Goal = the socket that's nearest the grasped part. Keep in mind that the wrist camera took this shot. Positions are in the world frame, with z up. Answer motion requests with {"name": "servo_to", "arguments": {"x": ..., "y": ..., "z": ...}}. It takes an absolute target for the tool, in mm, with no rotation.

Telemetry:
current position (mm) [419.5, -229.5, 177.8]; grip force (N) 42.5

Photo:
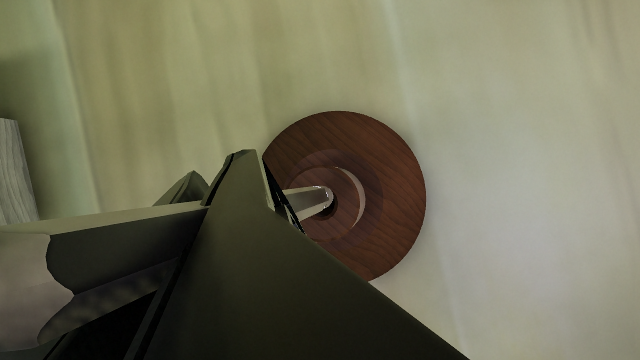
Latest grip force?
42.5 N

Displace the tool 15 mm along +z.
{"name": "servo_to", "arguments": {"x": 419.5, "y": -229.5, "z": 192.8}}
